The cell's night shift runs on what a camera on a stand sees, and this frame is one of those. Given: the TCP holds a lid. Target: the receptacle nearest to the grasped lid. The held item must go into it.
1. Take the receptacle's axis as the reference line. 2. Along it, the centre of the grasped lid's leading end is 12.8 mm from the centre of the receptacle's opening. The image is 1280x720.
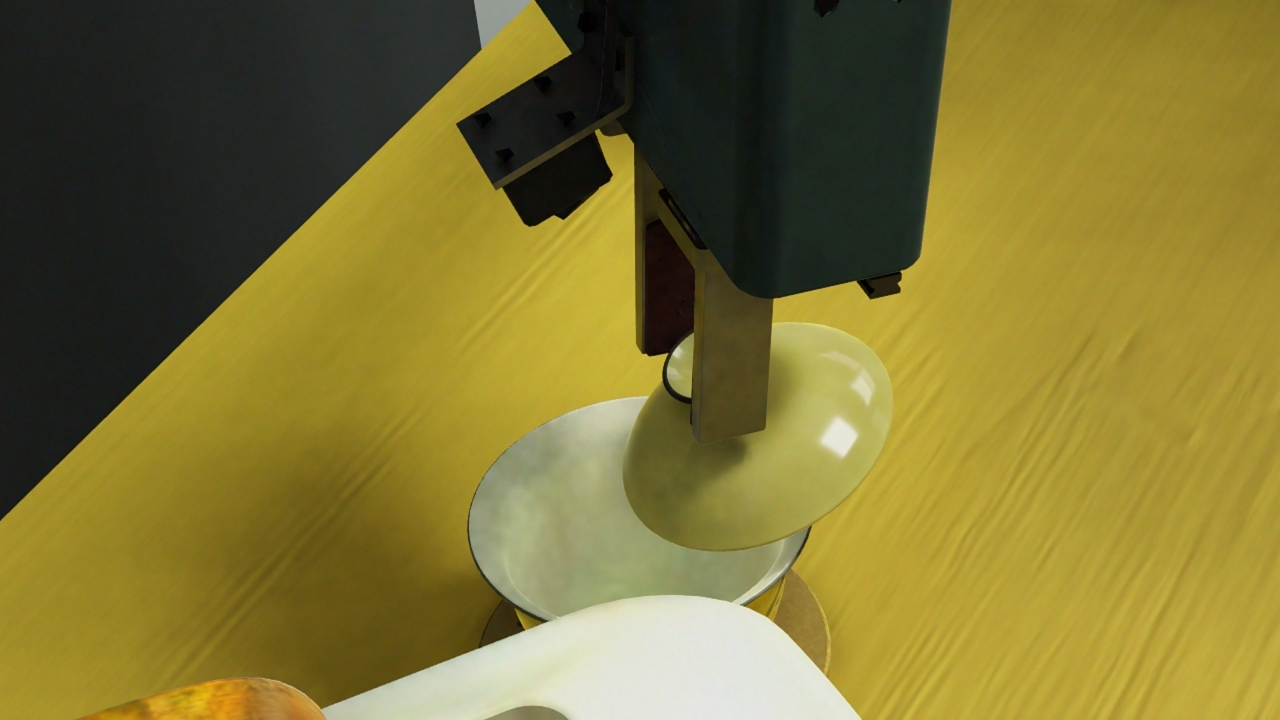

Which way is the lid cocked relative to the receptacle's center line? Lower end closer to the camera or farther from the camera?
farther

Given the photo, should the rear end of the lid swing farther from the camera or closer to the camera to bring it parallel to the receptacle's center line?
farther

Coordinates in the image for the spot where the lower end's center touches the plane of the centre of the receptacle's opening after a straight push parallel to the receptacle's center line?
(760, 472)

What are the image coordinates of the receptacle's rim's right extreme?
(806, 492)

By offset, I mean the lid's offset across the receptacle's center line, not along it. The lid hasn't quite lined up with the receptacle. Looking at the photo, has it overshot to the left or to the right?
It has overshot to the right.

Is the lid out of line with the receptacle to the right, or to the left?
right

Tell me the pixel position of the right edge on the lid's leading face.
(893, 391)

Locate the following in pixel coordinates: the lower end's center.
(757, 436)

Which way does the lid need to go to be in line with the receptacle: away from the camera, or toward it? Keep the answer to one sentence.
It needs to go toward the camera.

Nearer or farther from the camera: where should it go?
nearer

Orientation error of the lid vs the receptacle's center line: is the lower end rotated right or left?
right

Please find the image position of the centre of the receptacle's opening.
(640, 509)

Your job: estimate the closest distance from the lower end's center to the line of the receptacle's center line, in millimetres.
33.4
